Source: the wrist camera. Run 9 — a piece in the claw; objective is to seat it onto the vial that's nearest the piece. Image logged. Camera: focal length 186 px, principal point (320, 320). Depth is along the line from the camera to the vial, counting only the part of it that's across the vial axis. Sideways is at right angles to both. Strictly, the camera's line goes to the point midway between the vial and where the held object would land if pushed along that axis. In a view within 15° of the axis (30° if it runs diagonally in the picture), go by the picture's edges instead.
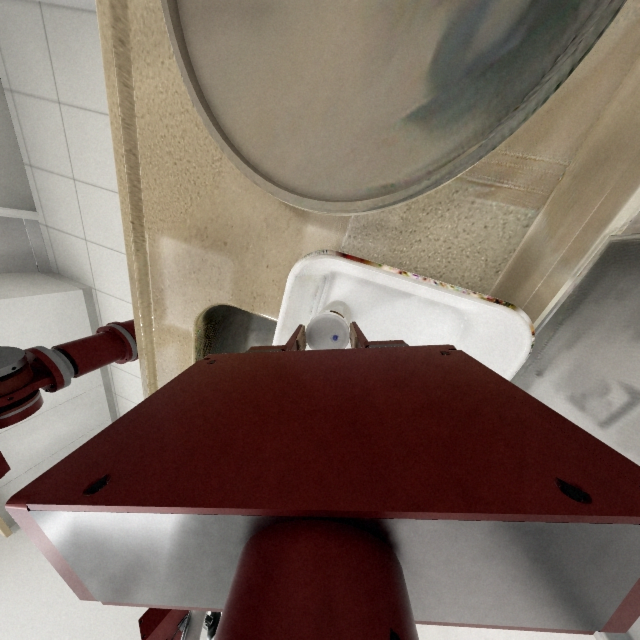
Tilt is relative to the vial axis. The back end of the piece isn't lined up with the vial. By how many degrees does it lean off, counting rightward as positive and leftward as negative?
+7°
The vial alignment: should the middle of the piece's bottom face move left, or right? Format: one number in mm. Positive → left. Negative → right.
0.1
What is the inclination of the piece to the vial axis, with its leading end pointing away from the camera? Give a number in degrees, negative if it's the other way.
8
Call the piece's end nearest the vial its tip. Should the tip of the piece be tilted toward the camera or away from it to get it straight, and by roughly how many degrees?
Toward the camera, 8°
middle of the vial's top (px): (330, 326)
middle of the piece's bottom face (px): (327, 332)
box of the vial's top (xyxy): [313, 309, 348, 343]
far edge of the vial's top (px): (323, 341)
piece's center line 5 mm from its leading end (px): (327, 334)
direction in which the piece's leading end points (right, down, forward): [0.06, -0.25, 0.97]
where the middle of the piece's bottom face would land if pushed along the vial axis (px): (330, 326)
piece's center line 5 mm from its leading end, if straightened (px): (326, 334)
